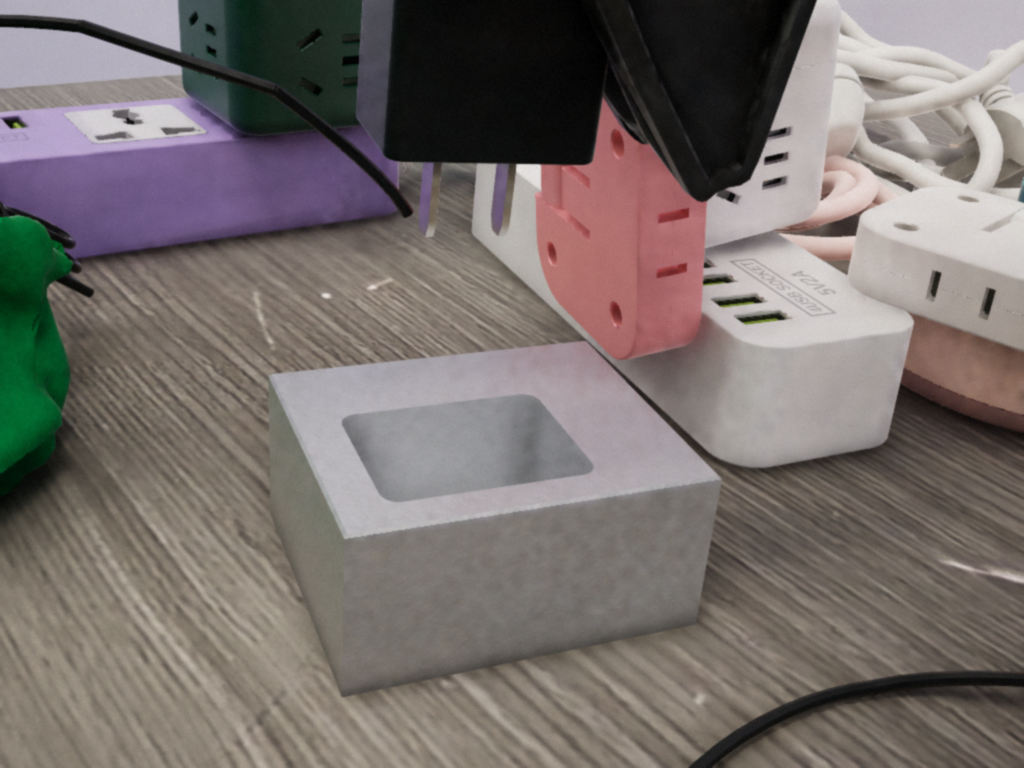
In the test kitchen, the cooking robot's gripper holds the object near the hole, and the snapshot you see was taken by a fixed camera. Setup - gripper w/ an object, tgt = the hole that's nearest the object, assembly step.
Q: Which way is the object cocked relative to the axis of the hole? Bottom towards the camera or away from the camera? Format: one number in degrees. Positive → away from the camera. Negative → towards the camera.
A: -1
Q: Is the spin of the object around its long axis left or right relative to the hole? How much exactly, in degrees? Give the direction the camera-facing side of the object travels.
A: left, 4 degrees
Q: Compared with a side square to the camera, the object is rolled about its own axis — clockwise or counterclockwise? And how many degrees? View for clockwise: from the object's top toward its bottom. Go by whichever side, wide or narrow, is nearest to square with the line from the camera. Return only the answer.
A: counterclockwise, 18 degrees
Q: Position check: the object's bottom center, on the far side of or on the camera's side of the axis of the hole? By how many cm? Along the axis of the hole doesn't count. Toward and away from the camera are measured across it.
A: far side, 0.93 cm
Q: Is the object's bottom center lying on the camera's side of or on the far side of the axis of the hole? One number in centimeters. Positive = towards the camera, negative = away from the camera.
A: -0.93
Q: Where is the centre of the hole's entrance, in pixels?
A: [465, 443]
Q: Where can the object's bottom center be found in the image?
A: [462, 233]
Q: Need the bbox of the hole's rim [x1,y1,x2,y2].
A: [337, 392, 600, 504]
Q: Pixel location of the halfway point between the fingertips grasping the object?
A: [732, 121]
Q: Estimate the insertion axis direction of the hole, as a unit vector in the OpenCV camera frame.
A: [-0.08, 0.88, 0.46]
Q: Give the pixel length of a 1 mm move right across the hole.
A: 5.7
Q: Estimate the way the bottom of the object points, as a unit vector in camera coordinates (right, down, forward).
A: [-0.11, 0.89, 0.44]
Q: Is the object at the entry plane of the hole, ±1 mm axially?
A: no
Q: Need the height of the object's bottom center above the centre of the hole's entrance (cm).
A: 3.53 cm
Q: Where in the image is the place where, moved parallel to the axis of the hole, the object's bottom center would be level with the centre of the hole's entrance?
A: [451, 416]
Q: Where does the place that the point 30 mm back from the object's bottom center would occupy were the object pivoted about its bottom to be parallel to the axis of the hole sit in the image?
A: [473, 53]
